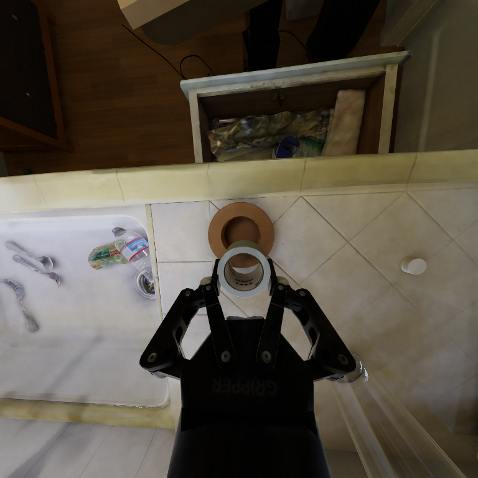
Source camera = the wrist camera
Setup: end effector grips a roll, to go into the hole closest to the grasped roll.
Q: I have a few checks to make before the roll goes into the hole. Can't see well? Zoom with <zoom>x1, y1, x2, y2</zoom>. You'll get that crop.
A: <zoom>180, 200, 320, 340</zoom>
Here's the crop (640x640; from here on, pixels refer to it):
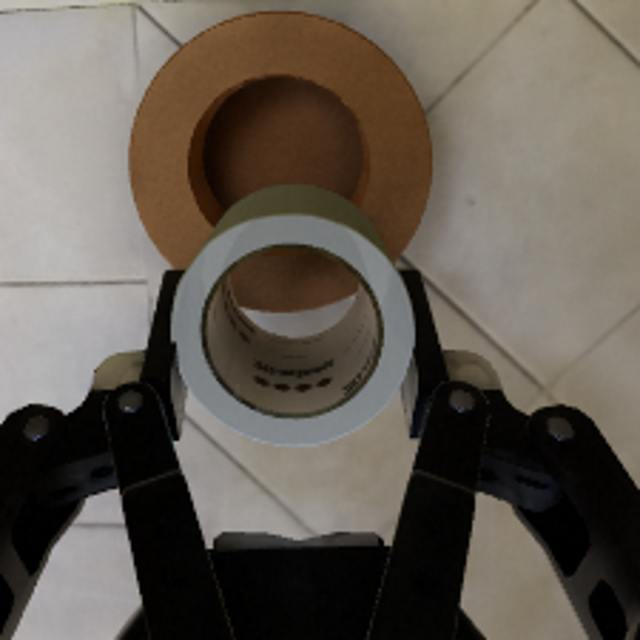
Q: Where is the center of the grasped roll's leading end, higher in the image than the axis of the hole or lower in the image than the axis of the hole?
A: Lower
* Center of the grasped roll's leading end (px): (294, 275)
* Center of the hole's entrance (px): (278, 167)
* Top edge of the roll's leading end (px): (295, 183)
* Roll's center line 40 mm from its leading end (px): (291, 321)
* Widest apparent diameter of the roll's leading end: 186 px
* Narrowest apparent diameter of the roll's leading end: 179 px
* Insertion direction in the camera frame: [0.07, -0.14, 0.99]
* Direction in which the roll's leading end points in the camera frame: [0.05, -0.13, 0.99]
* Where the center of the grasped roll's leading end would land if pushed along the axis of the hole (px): (295, 264)
